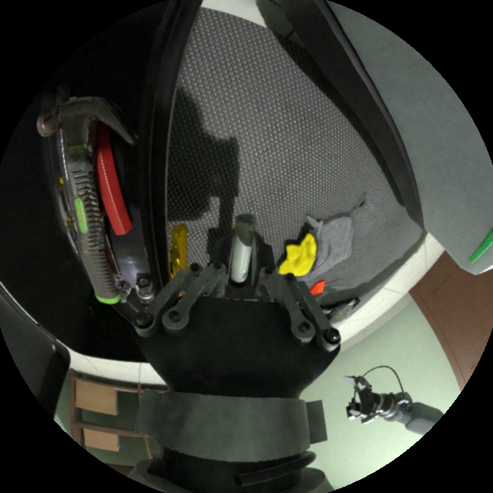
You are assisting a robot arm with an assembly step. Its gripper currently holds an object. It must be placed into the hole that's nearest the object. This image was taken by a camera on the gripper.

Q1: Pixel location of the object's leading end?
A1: x=238, y=276
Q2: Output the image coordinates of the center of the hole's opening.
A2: x=237, y=281
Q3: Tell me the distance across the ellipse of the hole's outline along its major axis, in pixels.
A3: 18
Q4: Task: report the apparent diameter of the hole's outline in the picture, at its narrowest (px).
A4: 13
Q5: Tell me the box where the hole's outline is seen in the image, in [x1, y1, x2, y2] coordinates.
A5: [229, 274, 246, 288]
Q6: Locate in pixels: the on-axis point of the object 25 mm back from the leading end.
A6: x=240, y=260
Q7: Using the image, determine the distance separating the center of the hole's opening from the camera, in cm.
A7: 19.4 cm
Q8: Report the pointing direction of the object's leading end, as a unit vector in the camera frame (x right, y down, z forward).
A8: [-0.12, 0.78, 0.62]
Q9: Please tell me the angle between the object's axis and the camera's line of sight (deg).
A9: 42
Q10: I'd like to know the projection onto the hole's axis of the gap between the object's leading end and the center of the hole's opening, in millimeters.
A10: 1.6
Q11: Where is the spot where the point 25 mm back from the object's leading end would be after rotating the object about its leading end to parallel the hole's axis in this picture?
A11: x=242, y=260
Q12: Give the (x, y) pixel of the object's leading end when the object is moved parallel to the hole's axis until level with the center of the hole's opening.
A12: x=238, y=277
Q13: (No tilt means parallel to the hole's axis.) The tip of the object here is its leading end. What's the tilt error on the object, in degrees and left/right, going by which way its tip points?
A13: 5° right
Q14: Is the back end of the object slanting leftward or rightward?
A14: It slants leftward.
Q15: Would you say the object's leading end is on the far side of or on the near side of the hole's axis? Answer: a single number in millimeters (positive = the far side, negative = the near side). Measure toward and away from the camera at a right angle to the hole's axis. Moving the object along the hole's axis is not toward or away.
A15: 4.9
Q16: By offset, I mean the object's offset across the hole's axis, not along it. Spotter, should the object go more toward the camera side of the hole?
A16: Yes
